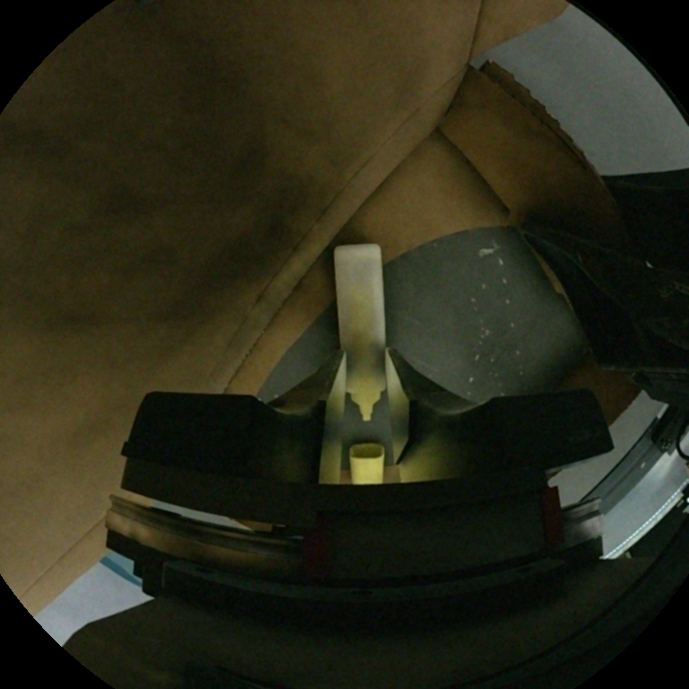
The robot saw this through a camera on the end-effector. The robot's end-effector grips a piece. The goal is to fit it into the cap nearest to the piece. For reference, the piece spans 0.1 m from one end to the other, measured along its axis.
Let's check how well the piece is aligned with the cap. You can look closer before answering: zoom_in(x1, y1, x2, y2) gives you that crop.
zoom_in(280, 340, 450, 510)
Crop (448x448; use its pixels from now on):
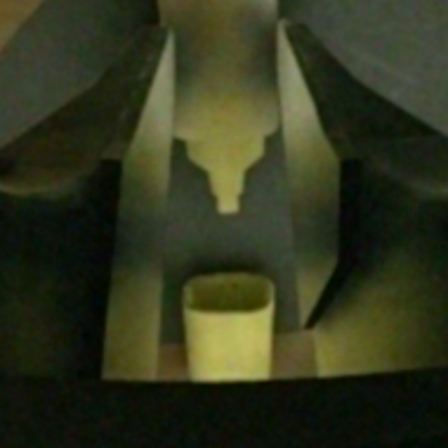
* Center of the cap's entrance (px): x=228, y=293
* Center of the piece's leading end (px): x=228, y=210
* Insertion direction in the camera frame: [0.06, 0.92, 0.39]
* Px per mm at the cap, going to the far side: 2.6
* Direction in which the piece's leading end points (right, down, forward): [0.07, 0.94, 0.33]
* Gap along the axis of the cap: 35.2 mm
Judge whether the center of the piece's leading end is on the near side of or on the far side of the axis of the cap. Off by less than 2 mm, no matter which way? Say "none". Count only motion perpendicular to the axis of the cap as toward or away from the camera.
Near side
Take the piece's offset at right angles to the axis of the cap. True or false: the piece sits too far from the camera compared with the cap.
False
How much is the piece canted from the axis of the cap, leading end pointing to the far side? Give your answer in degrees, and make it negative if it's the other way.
-3
